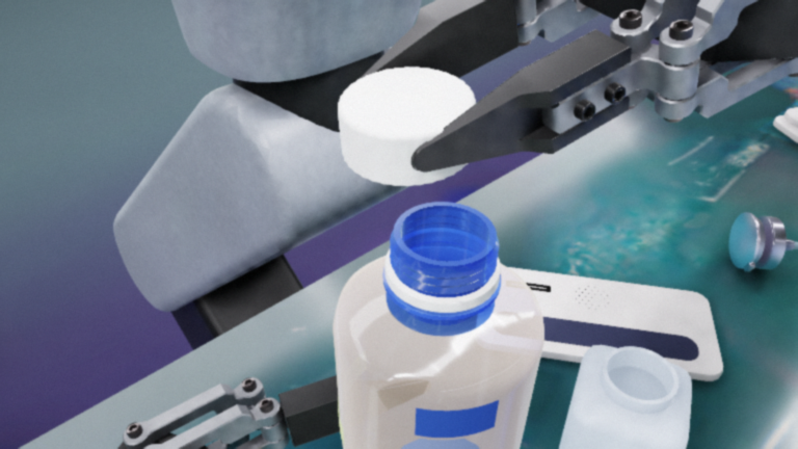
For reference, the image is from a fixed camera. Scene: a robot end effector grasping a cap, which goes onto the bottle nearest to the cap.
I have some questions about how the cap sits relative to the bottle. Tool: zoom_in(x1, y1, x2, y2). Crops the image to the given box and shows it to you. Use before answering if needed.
zoom_in(270, 0, 600, 330)
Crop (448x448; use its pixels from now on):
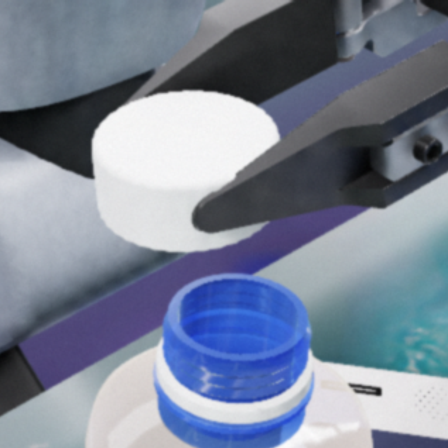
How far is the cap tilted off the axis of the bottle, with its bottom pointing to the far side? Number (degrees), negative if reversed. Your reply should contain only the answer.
2
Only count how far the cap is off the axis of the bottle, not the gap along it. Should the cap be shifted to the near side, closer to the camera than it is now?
Yes
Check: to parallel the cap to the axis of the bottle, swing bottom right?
no
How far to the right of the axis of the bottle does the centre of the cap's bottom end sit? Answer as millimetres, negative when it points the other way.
-11.8
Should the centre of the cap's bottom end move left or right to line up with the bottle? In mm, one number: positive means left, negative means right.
-11.8
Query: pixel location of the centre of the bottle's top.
(237, 314)
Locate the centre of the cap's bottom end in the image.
(188, 198)
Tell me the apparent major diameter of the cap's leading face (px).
181
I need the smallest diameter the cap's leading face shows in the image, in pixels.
101
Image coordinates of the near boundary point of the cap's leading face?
(183, 253)
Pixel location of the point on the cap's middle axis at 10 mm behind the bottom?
(186, 156)
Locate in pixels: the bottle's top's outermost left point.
(167, 310)
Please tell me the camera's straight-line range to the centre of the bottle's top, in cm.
21.5 cm
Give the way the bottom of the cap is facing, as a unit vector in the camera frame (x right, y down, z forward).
[0.05, 0.76, 0.64]
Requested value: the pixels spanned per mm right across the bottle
4.7
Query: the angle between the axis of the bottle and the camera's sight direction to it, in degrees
52
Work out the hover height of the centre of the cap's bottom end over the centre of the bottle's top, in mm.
24.4
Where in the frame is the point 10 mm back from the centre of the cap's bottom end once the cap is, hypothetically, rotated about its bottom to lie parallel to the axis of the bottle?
(189, 155)
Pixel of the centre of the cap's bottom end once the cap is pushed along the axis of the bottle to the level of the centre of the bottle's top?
(184, 293)
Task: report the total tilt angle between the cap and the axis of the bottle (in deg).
5
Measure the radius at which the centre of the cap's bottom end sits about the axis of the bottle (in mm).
13.3
